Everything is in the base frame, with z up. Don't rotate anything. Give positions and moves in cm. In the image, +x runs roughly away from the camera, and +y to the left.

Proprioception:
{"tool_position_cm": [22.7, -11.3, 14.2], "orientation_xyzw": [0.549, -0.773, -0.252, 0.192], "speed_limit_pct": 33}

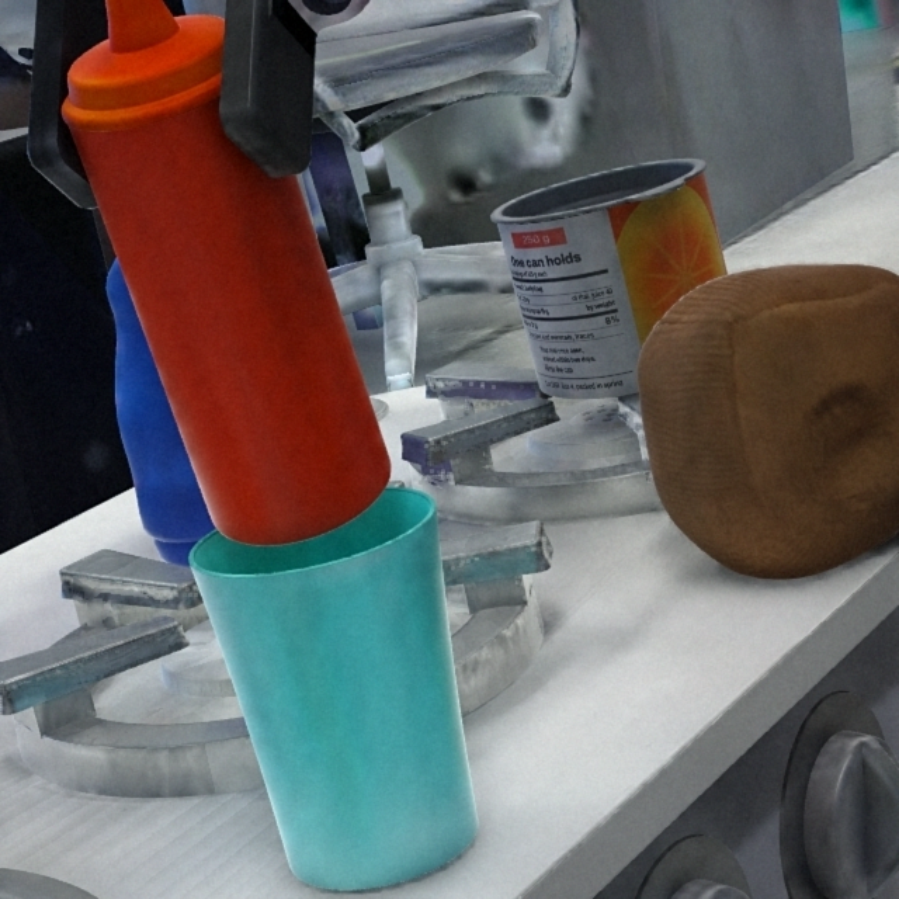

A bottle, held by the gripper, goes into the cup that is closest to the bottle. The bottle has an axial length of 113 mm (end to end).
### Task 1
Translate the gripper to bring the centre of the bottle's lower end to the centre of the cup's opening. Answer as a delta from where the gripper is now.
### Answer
[0.0, 0.0, -0.7]
